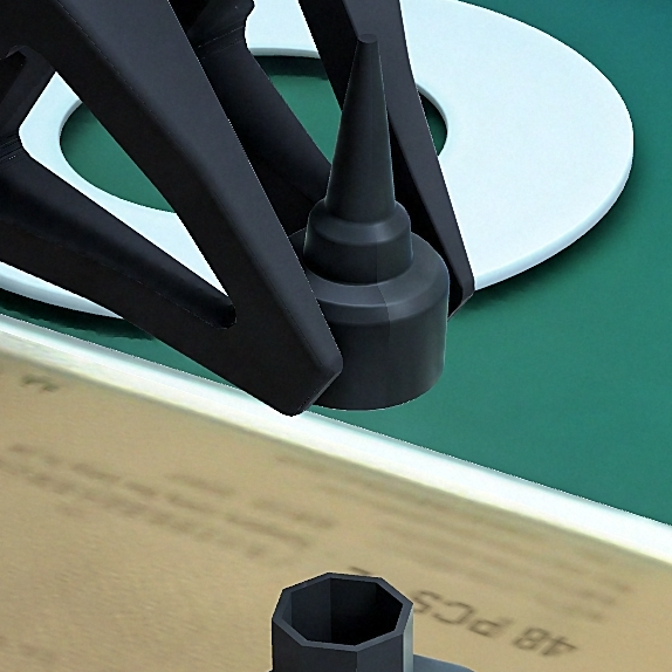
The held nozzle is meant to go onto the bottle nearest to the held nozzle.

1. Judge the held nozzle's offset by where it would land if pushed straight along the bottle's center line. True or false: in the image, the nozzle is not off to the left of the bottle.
True
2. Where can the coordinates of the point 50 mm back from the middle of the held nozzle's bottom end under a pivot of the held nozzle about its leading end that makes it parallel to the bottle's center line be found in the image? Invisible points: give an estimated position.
(350, 39)
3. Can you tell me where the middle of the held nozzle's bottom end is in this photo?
(352, 360)
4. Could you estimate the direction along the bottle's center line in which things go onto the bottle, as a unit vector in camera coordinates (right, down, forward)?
[0.03, 0.86, 0.51]
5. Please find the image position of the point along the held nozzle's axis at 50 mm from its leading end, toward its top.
(367, 51)
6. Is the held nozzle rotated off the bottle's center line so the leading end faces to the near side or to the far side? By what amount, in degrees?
Far side, 4.2 degrees
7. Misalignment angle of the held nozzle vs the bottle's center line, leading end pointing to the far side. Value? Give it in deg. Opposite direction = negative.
4.2
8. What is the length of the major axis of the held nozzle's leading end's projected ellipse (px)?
183 px
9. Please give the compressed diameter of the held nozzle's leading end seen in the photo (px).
102 px
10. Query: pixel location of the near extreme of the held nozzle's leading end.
(352, 412)
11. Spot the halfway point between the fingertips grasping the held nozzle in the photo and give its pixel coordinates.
(385, 353)
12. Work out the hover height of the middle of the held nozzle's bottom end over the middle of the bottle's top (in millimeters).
37.5 mm
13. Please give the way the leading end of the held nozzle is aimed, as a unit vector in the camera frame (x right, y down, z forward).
[-0.01, 0.82, 0.57]
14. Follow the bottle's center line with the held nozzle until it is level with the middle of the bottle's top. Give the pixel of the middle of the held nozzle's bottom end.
(354, 580)
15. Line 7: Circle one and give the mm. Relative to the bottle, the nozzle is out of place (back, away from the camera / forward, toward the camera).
Back, away from the camera, 8.2 mm
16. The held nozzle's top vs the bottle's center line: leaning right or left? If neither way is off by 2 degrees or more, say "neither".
Right
